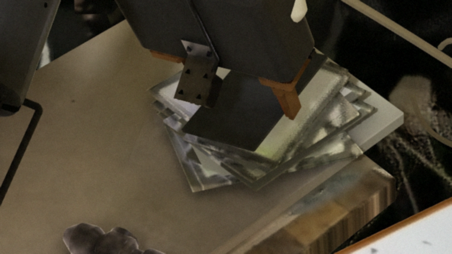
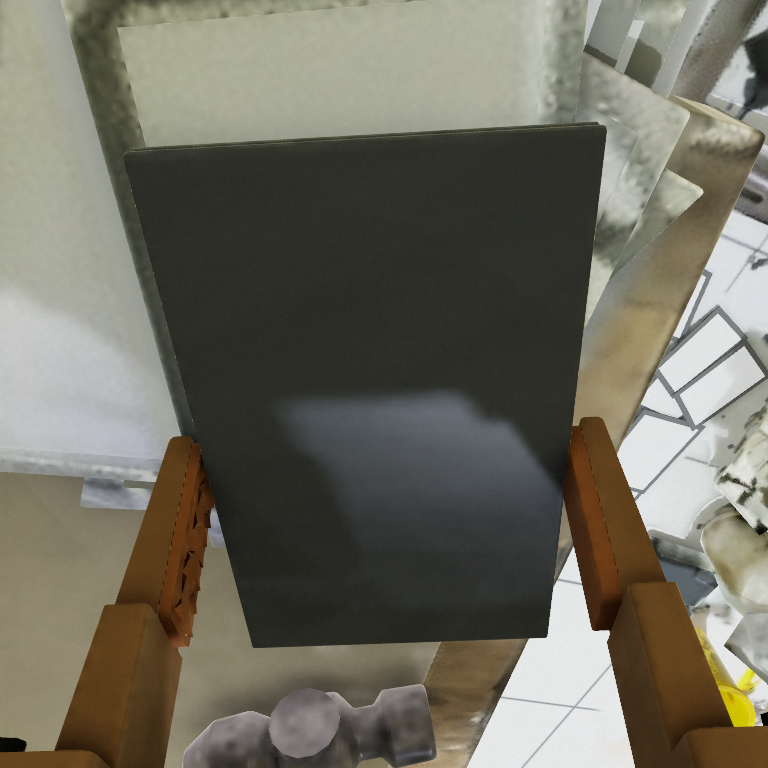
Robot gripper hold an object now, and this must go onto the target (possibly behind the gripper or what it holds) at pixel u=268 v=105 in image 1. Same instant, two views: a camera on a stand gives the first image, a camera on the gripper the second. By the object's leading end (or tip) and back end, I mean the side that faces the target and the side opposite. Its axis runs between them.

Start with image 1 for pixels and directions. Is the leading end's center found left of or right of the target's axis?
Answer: left

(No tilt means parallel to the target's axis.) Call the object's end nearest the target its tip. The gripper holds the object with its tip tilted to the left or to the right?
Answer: The tip is tilted to the right.

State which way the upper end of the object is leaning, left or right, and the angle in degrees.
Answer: Left, 6.9 degrees

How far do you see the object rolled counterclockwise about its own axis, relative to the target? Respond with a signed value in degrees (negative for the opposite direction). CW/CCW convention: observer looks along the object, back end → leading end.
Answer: -0.2

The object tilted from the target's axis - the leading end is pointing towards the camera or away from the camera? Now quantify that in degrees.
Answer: 3.5° towards

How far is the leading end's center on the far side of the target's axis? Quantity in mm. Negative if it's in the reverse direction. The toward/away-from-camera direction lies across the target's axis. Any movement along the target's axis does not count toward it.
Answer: -12.7

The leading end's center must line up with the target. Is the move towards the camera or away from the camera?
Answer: away
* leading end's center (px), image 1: [256, 94]
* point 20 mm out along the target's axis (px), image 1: [266, 87]
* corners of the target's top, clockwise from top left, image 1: [262, 43], [351, 73], [274, 172], [182, 137]
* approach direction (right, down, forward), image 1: [0.09, 0.71, 0.70]
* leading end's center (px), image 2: [385, 443]
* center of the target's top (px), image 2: [363, 306]
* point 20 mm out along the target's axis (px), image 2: [375, 359]
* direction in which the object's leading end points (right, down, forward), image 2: [0.00, -0.59, 0.81]
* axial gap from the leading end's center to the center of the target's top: 24.9 mm
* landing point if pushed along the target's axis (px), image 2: [369, 370]
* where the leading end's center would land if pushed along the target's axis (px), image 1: [258, 117]

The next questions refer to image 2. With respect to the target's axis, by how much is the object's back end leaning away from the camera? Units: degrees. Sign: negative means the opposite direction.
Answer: 0.2
